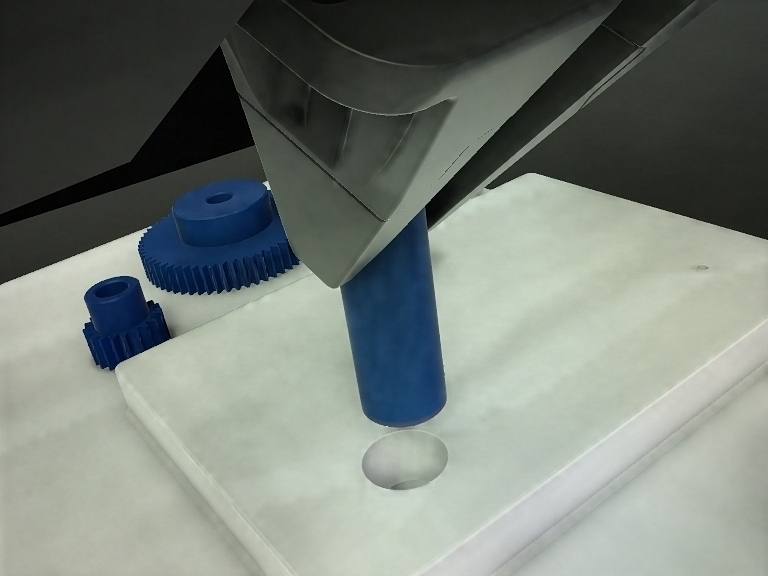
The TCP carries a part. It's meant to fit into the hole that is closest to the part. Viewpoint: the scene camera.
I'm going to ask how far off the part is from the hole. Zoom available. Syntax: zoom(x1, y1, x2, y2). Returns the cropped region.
zoom(210, 176, 610, 576)
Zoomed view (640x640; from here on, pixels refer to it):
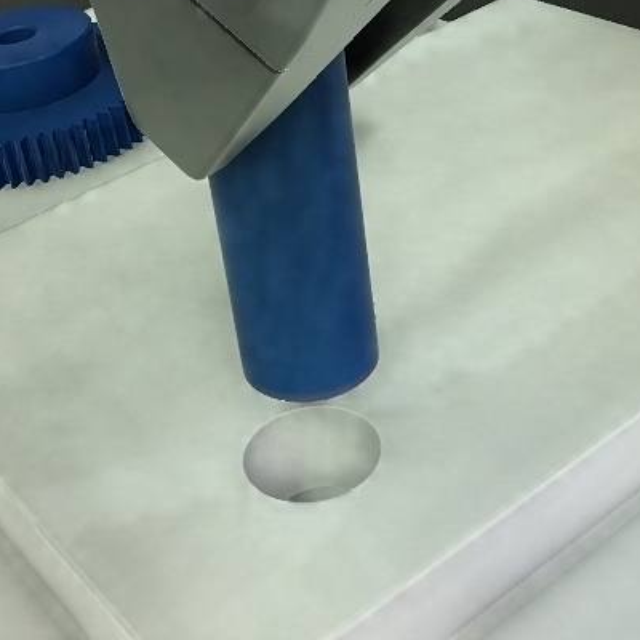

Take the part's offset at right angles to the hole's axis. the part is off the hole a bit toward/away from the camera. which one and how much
away, 1 mm

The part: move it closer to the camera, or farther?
Closer

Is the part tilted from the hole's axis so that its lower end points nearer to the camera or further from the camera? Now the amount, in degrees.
1 degree nearer

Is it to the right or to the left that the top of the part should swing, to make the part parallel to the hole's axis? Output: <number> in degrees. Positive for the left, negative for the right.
1
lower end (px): (311, 361)
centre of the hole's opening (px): (311, 451)
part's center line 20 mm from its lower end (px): (289, 215)
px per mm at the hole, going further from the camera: 5.6
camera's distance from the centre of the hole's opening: 15.8 cm
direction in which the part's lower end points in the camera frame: [0.13, 0.87, 0.47]
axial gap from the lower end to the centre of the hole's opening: 13 mm
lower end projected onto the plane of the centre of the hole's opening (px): (325, 444)
